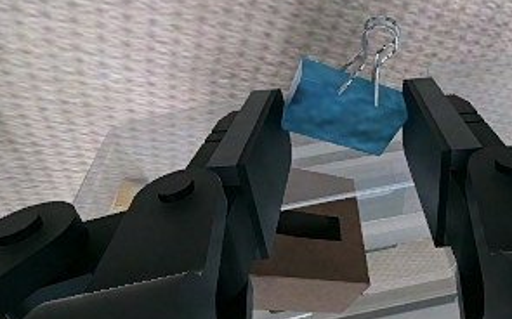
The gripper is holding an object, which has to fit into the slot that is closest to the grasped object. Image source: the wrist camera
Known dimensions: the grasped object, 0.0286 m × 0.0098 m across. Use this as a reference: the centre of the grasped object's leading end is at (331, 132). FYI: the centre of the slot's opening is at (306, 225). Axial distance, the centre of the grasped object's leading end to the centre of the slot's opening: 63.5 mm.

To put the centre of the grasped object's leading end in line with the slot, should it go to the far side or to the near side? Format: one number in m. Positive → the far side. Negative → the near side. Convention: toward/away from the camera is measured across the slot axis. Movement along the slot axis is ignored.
+0.0175
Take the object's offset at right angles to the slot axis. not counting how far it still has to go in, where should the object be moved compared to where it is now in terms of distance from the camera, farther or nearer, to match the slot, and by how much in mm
farther, 17.5 mm
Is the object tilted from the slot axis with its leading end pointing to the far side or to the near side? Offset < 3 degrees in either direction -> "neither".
neither
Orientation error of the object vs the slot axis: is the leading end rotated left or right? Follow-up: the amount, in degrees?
0 degrees
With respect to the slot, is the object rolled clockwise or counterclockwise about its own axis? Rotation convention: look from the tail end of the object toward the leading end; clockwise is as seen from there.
Clockwise
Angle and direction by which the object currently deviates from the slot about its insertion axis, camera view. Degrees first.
4° clockwise
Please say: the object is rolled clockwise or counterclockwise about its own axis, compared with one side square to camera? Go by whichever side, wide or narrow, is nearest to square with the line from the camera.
Counterclockwise
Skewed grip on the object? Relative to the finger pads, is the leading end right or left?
Left
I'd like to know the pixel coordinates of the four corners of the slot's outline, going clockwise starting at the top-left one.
(270, 207), (338, 217), (341, 242), (269, 233)
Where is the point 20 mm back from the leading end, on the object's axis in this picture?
(363, 75)
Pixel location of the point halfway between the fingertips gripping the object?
(345, 128)
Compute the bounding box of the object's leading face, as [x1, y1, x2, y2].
[278, 106, 379, 157]
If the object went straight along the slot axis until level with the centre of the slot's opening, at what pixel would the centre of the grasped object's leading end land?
(268, 246)
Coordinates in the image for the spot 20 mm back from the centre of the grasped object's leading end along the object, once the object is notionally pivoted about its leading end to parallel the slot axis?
(362, 74)
